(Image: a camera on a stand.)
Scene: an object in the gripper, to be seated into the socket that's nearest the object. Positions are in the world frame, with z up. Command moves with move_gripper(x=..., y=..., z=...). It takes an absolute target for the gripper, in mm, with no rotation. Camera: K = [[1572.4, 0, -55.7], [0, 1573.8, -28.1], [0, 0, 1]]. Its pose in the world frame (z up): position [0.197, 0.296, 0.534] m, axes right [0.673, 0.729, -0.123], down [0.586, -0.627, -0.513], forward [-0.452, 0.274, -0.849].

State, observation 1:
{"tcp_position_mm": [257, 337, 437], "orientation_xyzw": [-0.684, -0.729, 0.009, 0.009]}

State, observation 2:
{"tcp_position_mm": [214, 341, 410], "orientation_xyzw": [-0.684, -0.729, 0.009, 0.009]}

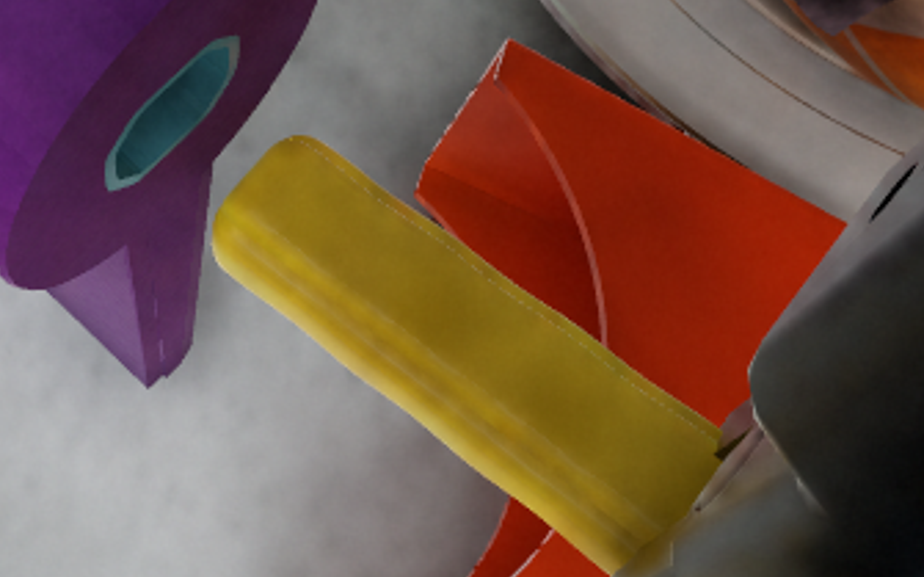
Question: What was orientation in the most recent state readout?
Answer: [-0.684, -0.729, 0.009, 0.009]
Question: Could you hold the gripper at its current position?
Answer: move_gripper(x=214, y=341, z=410)
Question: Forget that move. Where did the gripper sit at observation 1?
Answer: [257, 337, 437]
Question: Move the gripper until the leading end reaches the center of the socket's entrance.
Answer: move_gripper(x=206, y=341, z=412)
